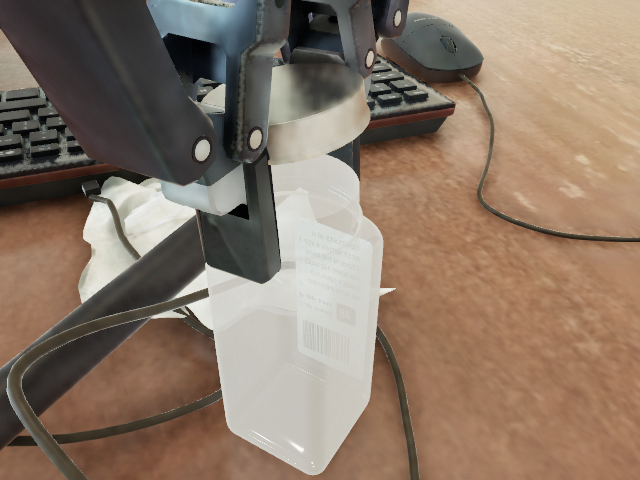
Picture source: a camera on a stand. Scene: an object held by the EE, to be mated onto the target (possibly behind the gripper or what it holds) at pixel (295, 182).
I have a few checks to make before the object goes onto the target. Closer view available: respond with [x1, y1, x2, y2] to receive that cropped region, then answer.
[160, 0, 460, 300]
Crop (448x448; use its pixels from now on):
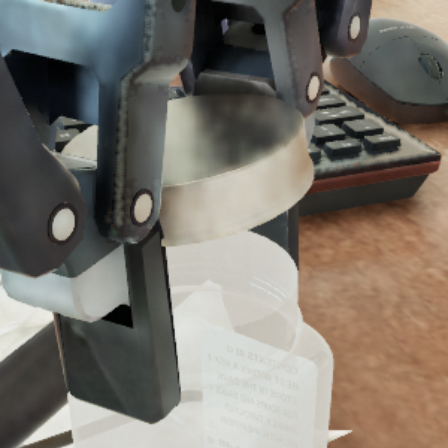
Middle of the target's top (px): [202, 272]
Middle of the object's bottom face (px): [190, 191]
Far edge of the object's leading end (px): [192, 146]
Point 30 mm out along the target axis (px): [202, 121]
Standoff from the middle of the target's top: 14.8 mm
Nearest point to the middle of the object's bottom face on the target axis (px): [202, 201]
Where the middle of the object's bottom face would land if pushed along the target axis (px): [191, 261]
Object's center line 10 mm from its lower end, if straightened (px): [190, 139]
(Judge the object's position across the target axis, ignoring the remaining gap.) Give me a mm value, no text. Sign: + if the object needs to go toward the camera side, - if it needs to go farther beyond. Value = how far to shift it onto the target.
3.9
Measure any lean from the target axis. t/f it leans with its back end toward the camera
false
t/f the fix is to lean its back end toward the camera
true
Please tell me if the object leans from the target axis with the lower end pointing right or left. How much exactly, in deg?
10.0° right
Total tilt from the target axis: 11.2°
